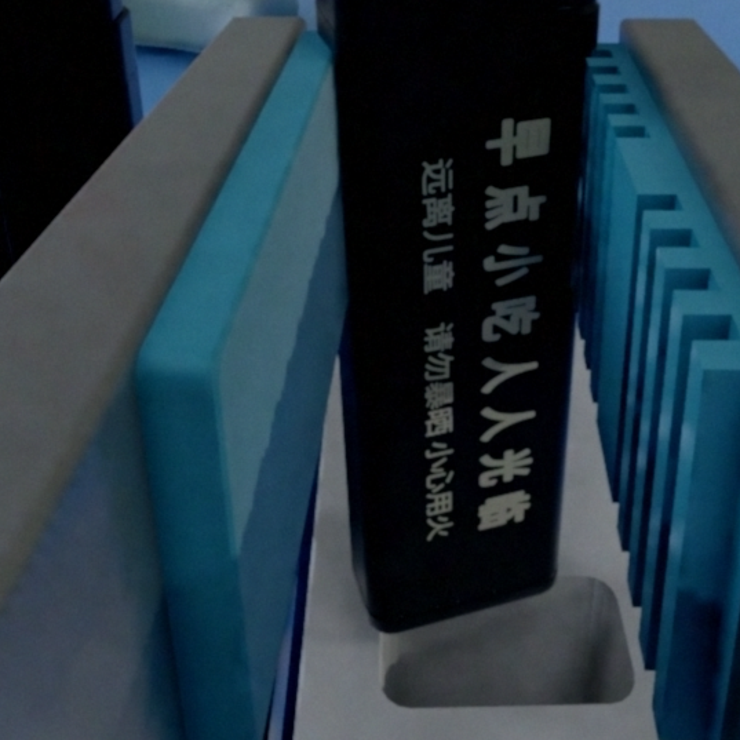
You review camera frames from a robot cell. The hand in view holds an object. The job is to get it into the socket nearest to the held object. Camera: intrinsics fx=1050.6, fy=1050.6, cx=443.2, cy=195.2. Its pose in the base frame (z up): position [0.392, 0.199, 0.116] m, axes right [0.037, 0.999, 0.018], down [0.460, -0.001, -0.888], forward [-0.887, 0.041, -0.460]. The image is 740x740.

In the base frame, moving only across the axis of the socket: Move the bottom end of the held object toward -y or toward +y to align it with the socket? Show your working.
Move to the right ≈ 5.3 mm, along [0.10, 0.99, 0.00]
Move further from the camera ≈ -5.4 mm, along [-0.99, 0.10, 0.00]
y: 5.3 × 0.99 + -5.4 × 0.1 = 4.7 mm
Answer: +y

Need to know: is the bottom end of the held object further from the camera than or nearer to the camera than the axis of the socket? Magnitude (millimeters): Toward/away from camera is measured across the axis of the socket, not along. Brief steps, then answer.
Bottom at [454, 575], socket at [503, 637]
Gap along the axis ≈ 2.2 mm
Pushed straight in, it lands at [453, 591]
Its miss has a component of 42.9 px further from the camera
Scale that way ≈ 7.97 px/mm
Offset = 42.9 / 7.97 = 5.4 mm
Answer: Further, 5.4 mm

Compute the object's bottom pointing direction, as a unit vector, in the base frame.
[-0.04, 0.02, -1.00]

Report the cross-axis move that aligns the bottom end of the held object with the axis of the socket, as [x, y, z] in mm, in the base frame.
[5.9, 4.7, 0.0]

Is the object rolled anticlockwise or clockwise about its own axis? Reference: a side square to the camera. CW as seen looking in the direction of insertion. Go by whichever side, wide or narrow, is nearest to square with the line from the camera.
Anticlockwise

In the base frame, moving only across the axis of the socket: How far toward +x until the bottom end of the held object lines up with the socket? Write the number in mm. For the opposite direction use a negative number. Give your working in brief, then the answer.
Move to the right ≈ 5.3 mm, along [0.10, 0.99, 0.00]
Move further from the camera ≈ -5.4 mm, along [-0.99, 0.10, 0.00]
x: 5.3 × 0.1 + -5.4 × -0.99 = 5.9 mm
Answer: +5.9

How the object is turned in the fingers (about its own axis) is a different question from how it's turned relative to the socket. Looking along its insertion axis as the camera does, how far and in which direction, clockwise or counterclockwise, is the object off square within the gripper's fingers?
It's 19° counterclockwise off square in the fingers.

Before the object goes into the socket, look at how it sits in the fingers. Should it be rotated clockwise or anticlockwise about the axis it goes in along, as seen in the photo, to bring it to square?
It should be rotated clockwise.

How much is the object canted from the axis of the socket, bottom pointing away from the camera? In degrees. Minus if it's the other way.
+2

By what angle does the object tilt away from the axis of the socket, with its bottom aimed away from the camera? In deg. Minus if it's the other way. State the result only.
+2

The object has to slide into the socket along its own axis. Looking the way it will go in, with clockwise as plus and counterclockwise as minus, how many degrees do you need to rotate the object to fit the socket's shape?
+16°

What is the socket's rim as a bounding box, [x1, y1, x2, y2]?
[378, 575, 641, 709]

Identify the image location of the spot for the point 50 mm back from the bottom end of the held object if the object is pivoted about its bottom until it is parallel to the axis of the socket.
[468, 132]
